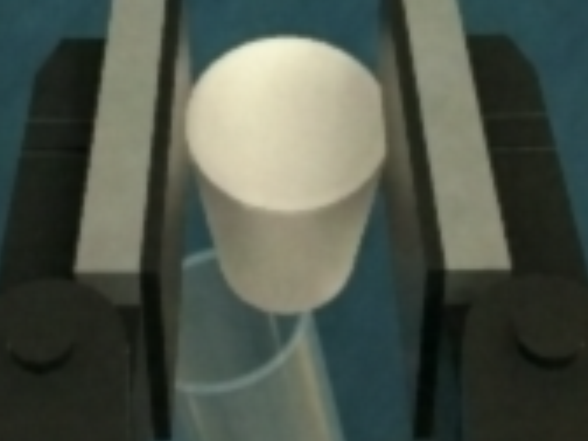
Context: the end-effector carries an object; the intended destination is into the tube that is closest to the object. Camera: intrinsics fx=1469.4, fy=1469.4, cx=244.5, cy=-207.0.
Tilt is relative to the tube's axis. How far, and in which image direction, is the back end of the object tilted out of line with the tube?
7.2° to the right
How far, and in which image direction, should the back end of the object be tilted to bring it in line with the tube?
7.2° to the left
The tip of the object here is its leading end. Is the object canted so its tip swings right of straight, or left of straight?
Left
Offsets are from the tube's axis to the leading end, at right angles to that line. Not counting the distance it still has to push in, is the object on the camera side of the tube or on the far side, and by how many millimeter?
On the camera side, 2 mm.
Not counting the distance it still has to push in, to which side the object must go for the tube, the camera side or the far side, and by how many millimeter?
To the far side, 2 mm.
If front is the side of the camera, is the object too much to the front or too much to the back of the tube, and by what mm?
Too much to the front, 2 mm.
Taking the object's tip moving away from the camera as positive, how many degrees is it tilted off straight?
16.3°
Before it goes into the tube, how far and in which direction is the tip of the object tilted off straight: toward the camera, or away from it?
16.3° away from the camera
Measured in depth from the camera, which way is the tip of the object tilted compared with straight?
Away from the camera
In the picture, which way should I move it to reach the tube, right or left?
left
